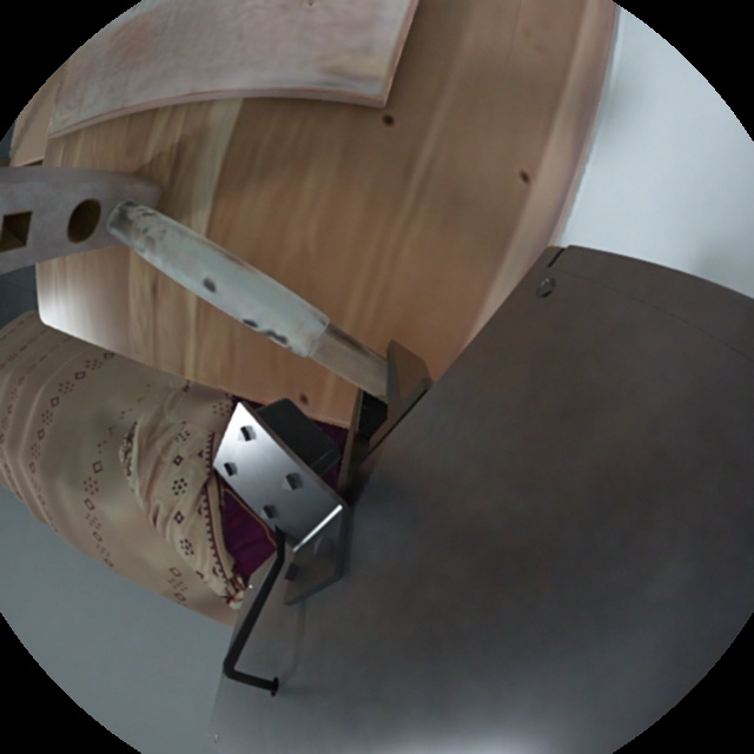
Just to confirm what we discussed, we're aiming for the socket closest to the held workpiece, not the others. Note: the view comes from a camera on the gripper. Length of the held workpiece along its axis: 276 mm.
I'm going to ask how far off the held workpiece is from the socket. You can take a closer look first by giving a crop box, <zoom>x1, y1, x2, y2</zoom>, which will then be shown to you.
<zoom>50, 110, 250, 310</zoom>
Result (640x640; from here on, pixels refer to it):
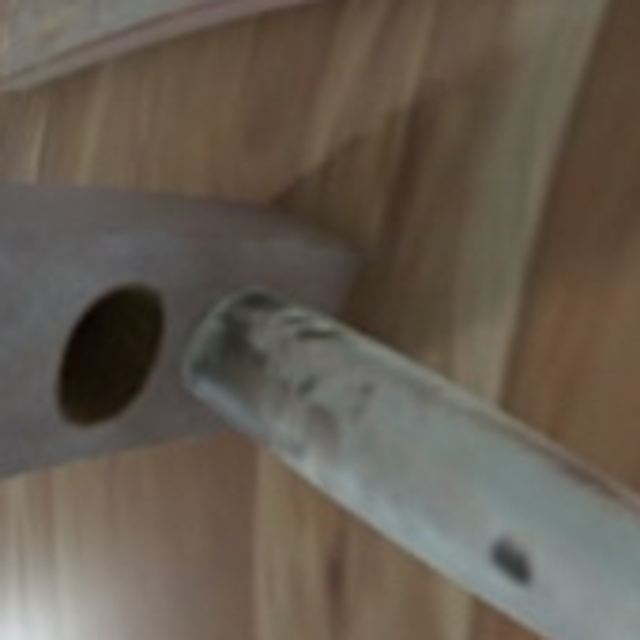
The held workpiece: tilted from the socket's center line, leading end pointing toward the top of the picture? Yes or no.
yes
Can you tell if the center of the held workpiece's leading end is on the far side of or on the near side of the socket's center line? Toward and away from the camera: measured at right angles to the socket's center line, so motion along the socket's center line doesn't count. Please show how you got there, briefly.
Leading end at (220, 334), socket at (111, 356)
Gap along the axis ≈ 15.8 mm
Pushed straight in, it lands at (175, 310)
Its miss has a component of 33.0 px to the far side
Scale that way ≈ 3.18 px/mm
Offset = 33.0 / 3.18 = 10.4 mm
Final answer: far side
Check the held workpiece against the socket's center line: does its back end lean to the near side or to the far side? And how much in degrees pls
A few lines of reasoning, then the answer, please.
If it were straight, the held workpiece would be seen about 48° from end-on
It's seen about 47° from end-on
Its back end leans 48 - 47 = 1° to the near side, so its leading end points to the far side
Final answer: near side, 1°
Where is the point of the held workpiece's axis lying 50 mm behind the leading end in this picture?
(385, 436)
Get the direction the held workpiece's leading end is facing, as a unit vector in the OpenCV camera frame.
[-0.82, -0.51, -0.24]
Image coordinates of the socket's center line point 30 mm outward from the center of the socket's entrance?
(197, 408)
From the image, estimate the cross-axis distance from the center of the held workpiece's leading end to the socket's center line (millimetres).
17.0 mm
